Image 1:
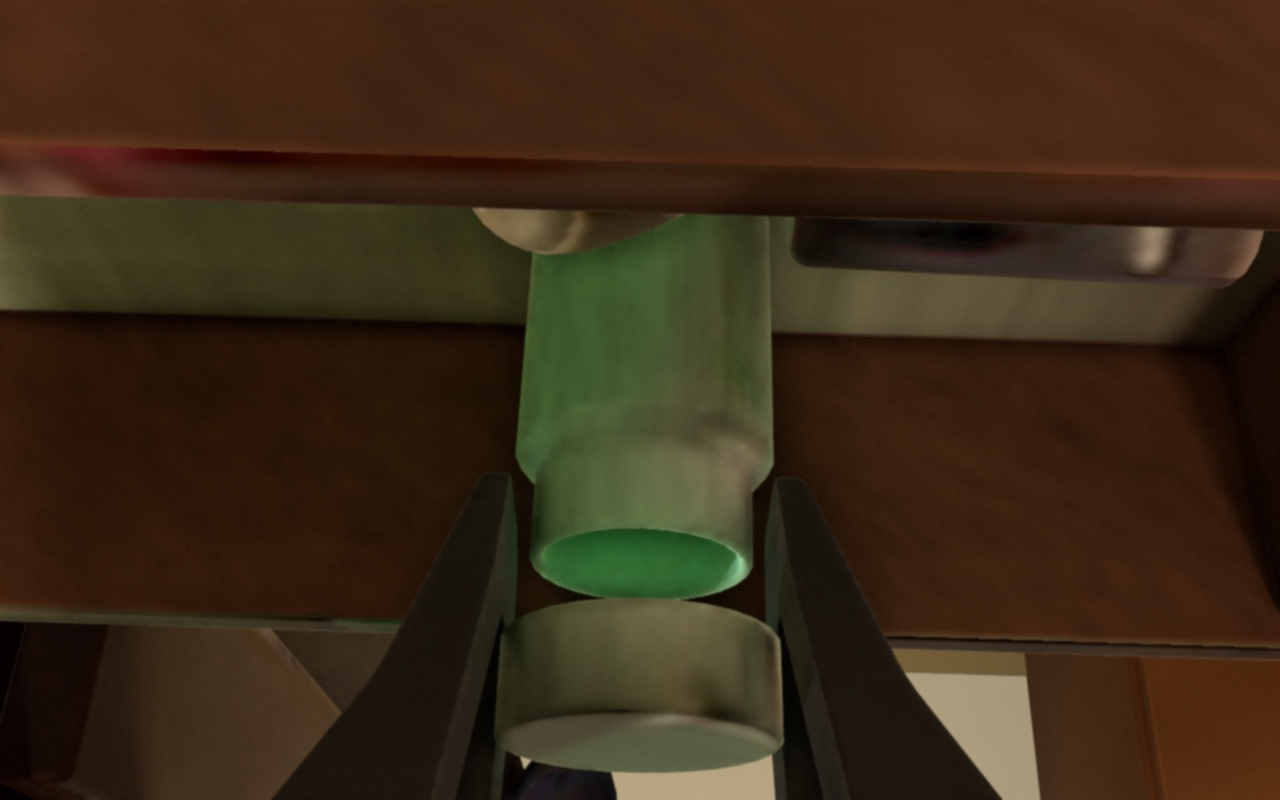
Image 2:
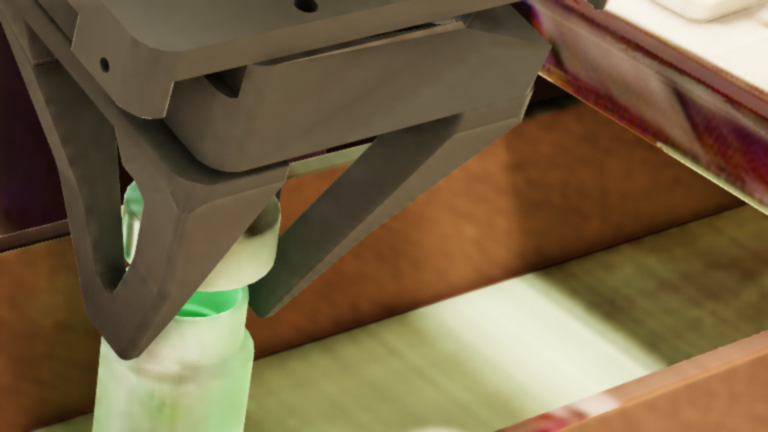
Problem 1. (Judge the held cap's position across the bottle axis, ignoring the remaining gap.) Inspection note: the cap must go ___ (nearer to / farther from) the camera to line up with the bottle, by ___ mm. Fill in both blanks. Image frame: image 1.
Farther from, 3 mm
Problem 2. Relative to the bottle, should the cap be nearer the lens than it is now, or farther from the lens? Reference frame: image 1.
Farther
